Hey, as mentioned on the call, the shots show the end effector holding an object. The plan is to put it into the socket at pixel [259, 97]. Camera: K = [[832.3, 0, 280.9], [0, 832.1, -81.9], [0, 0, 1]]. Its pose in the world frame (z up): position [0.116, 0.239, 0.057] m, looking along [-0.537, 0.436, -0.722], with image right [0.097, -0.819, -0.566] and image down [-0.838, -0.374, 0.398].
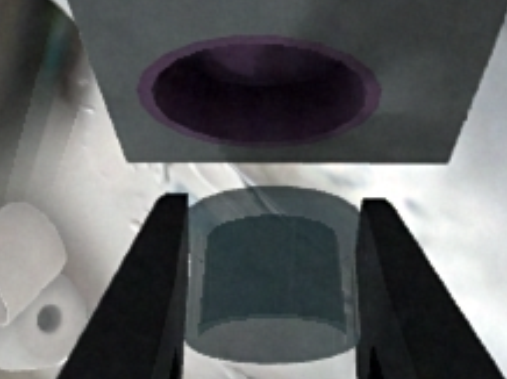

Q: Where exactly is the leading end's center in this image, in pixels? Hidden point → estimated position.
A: (272, 224)
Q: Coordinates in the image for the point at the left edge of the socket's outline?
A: (151, 96)
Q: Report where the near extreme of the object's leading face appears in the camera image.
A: (273, 183)
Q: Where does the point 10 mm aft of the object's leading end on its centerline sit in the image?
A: (272, 312)
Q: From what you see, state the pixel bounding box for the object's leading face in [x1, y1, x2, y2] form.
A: [176, 183, 367, 258]
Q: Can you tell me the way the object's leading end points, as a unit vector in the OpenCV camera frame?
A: [-0.01, -0.75, 0.67]
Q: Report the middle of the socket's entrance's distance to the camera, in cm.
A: 9.6 cm
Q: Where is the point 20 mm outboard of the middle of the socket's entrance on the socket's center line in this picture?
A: (254, 285)
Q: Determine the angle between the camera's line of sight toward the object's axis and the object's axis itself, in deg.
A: 68.4 degrees
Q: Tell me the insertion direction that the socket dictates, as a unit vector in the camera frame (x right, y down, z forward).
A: [0.00, -0.78, 0.63]
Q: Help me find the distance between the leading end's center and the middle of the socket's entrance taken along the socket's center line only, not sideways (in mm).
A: 8.7 mm
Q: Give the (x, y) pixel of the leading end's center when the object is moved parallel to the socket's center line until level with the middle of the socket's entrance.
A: (273, 154)
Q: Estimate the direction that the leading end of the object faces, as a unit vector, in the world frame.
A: [0.27, 0.58, -0.77]
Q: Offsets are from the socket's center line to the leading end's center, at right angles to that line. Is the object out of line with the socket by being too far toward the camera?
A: No
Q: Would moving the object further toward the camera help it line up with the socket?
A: Yes
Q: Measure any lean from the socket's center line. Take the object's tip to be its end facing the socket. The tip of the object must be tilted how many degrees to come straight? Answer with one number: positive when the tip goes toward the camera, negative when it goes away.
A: +2.9°
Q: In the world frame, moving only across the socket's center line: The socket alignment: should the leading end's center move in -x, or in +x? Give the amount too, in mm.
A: +x, 14.7 mm
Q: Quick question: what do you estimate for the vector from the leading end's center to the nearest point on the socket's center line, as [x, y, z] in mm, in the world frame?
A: [14.7, -0.5, 5.7]
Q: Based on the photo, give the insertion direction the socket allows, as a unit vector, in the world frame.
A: [0.32, 0.56, -0.77]
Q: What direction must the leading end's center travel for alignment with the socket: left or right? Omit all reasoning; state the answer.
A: Left
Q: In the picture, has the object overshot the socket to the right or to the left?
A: It has overshot to the right.
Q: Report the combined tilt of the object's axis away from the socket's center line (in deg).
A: 3.0 degrees
